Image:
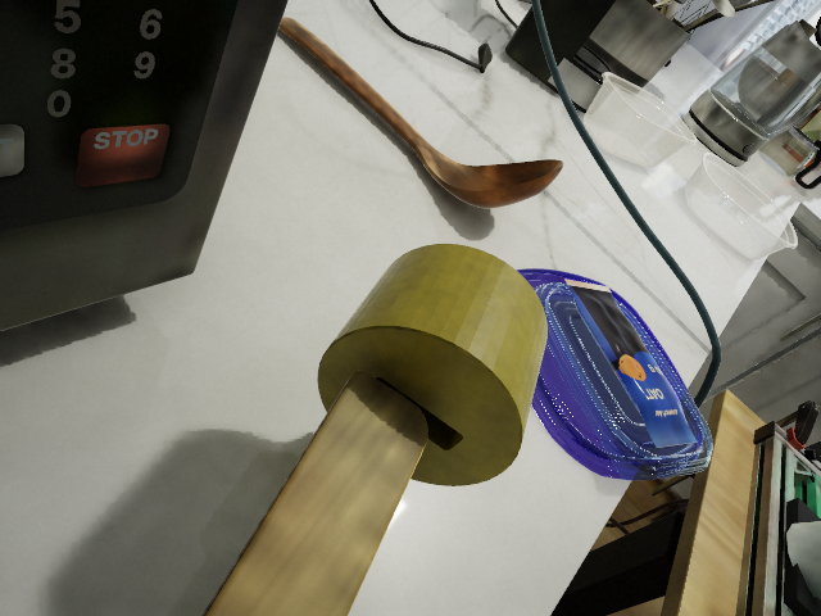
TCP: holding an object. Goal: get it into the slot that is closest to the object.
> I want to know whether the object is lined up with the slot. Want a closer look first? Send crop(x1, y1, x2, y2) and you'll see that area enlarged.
crop(100, 116, 600, 616)
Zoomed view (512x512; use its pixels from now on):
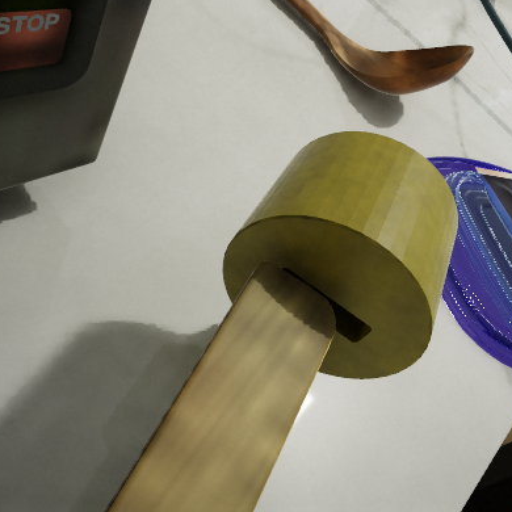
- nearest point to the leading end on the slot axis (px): (317,312)
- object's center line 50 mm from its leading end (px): (220,433)
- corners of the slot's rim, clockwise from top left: (284,265), (374,329), (355,344), (269,283)
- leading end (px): (302,287)
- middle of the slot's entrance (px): (320,306)
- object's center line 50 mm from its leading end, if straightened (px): (221,440)
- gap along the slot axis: 0.0027 m
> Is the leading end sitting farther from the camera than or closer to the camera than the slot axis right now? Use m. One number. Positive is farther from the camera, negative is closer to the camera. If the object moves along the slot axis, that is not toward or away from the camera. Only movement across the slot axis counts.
-0.0068
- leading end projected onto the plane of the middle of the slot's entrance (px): (306,281)
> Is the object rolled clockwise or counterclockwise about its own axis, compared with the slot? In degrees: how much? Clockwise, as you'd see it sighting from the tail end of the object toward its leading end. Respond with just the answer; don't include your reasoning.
clockwise, 1 degree
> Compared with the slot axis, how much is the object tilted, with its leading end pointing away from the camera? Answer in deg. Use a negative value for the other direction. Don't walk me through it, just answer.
3
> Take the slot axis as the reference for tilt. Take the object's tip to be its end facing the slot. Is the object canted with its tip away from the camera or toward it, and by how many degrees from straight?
Tip away from the camera, 3°
